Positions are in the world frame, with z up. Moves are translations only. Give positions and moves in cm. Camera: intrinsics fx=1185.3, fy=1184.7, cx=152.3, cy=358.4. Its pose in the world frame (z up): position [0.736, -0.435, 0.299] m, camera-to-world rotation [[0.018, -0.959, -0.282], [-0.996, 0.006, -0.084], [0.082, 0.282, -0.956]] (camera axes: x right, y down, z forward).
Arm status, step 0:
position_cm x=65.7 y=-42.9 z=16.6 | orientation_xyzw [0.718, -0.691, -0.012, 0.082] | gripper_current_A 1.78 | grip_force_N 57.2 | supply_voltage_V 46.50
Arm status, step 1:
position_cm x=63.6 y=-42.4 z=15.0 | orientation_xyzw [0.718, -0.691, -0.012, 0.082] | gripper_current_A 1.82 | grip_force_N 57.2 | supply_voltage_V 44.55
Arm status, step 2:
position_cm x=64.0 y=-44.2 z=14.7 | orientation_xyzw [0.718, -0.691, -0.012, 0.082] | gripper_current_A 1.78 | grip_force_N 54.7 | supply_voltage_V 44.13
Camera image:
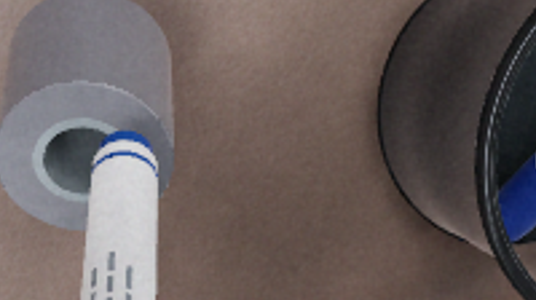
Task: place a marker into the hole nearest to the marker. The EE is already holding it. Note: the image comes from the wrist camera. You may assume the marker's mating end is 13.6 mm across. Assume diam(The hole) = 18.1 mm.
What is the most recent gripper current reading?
1.78 A
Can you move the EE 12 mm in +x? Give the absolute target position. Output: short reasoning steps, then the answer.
Now at x=64.0 y=-44.2 z=14.7
Move by x=1.2 y=0.0 z=0.0
x: 64.0 + 1.2 = 65.2
y: -44.2 + 0.0 = -44.2
z: 14.7 + 0.0 = 14.7
Answer: x=65.2 y=-44.2 z=14.7
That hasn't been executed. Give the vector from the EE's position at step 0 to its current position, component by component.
x=-1.7 y=-1.3 z=-1.9
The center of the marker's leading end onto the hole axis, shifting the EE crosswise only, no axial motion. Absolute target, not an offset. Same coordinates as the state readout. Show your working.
Now at x=64.0 y=-44.2 z=14.7
Move by x=-0.9 y=0.9 z=-0.6
x: 64.0 - 0.9 = 63.1
y: -44.2 + 0.9 = -43.3
z: 14.7 - 0.6 = 14.1
Answer: x=63.1 y=-43.3 z=14.1
